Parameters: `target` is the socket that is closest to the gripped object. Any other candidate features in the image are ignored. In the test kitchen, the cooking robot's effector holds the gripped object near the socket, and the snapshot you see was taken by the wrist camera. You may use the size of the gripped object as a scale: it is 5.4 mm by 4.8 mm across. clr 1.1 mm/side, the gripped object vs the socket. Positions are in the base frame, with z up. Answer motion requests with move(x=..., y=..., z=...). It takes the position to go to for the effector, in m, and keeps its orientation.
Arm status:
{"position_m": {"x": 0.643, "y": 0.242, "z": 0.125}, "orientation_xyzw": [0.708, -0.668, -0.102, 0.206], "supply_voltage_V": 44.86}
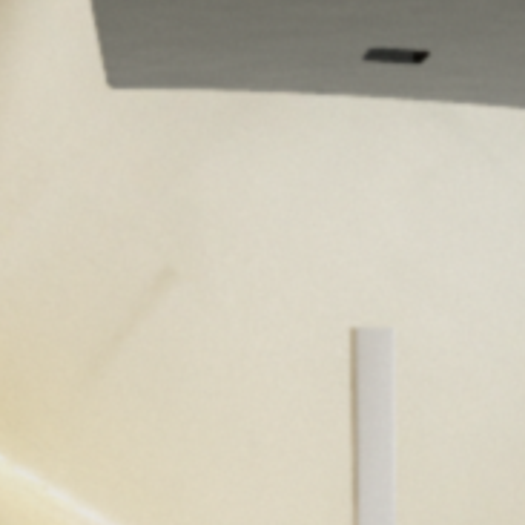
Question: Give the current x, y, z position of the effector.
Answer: {"x": 0.643, "y": 0.242, "z": 0.125}
